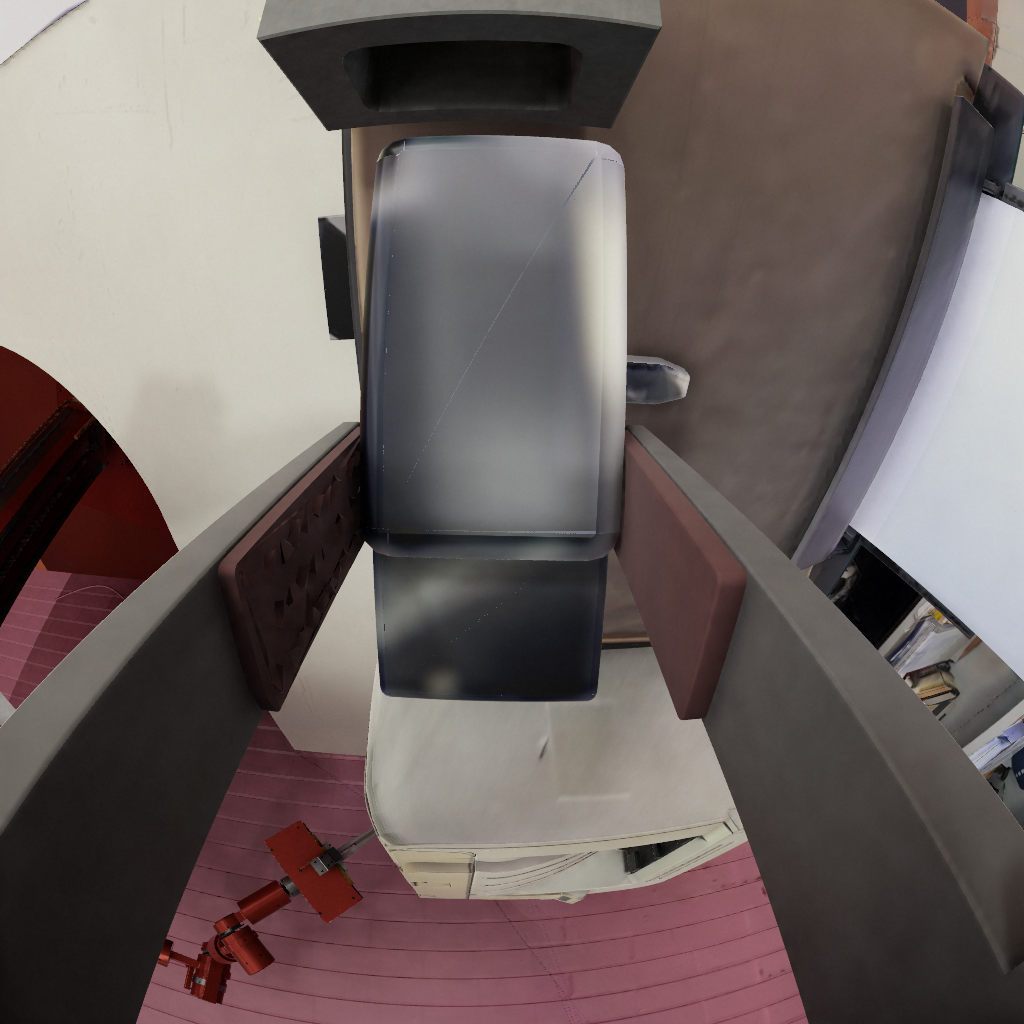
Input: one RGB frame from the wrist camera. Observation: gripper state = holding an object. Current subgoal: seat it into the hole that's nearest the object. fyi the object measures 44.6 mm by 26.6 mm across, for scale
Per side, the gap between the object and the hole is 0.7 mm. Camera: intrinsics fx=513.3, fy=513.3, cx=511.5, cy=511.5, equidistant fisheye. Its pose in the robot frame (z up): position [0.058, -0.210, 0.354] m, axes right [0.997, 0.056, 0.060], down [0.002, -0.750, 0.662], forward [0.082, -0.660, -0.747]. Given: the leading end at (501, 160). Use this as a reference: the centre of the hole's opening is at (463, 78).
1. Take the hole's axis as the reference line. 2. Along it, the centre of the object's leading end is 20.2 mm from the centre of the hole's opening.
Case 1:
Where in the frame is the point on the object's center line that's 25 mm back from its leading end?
(497, 275)

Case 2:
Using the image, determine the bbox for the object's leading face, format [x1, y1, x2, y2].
[386, 133, 616, 191]

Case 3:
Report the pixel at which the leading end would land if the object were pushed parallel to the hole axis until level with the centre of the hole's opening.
(503, 80)

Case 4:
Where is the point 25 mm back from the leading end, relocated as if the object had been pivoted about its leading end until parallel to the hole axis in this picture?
(497, 278)

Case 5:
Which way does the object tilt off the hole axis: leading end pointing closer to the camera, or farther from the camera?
farther

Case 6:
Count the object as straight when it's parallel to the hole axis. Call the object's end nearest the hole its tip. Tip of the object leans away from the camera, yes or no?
Yes

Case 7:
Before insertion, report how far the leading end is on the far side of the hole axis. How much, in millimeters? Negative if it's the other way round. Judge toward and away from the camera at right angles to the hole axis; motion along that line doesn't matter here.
0

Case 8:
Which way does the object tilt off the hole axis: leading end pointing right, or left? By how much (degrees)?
0.6° right

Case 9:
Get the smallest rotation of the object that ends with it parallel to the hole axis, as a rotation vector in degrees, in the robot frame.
[6, 0, 1]

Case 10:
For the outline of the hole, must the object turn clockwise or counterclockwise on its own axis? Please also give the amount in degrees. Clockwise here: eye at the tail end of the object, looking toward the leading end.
0.5° clockwise

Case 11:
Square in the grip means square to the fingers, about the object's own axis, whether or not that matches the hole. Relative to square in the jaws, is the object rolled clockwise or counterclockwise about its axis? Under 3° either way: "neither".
neither

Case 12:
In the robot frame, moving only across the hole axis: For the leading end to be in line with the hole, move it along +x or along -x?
-x

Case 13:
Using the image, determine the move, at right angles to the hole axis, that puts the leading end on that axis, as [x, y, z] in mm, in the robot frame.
[-8.1, 0.2, 0.3]
